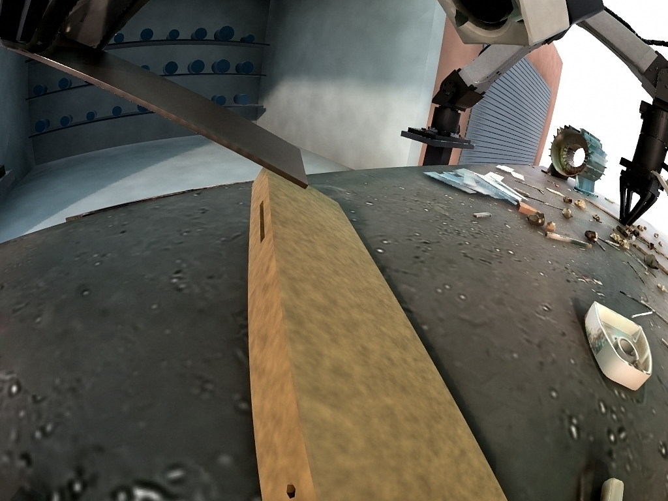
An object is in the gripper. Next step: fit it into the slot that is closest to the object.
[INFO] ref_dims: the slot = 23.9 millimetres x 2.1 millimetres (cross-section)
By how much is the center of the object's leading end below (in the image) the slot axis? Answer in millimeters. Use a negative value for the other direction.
-16.4
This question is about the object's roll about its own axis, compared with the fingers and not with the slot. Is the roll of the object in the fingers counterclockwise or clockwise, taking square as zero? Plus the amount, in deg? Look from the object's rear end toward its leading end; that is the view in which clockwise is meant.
clockwise, 5°
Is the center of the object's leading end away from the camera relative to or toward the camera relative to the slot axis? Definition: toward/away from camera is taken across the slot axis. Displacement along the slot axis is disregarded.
toward
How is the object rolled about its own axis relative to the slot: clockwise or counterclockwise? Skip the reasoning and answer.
clockwise
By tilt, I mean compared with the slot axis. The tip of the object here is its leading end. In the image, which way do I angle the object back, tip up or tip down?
Tip down
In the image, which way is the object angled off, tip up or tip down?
Tip up
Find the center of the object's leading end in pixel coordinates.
[302, 166]
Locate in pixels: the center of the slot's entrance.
[261, 218]
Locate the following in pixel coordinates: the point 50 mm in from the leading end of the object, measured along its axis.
[113, 70]
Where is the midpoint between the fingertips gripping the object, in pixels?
[53, 47]
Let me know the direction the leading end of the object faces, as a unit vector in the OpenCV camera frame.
[0.79, 0.38, 0.48]
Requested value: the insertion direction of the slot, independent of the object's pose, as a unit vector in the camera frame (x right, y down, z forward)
[0.78, 0.40, 0.48]
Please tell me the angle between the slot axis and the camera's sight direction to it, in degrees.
77°
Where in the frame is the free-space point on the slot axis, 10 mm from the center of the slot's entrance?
[229, 202]
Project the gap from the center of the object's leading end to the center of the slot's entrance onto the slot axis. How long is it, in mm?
0.8 mm
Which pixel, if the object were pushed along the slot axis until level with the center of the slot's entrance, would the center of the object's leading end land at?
[305, 168]
